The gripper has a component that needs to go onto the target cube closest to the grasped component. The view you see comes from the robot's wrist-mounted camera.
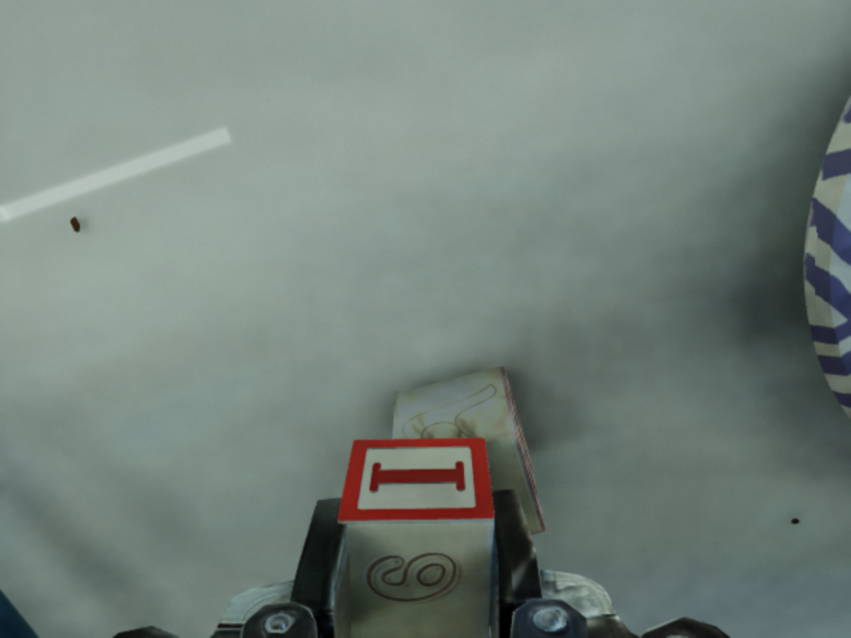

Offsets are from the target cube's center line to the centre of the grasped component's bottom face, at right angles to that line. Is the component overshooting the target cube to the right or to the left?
left
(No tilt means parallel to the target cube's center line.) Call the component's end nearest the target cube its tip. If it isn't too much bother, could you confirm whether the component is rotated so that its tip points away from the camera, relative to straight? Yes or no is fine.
Yes
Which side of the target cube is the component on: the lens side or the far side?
the lens side
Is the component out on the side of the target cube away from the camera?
No
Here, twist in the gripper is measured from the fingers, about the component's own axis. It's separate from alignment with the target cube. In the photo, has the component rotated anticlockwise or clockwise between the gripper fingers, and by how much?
It has rotated 1.8° clockwise between the fingers.
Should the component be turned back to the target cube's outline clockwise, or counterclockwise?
counterclockwise
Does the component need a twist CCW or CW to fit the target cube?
It needs a 16.5° twist CCW.
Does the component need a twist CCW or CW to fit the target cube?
It needs a 16.5° twist CCW.
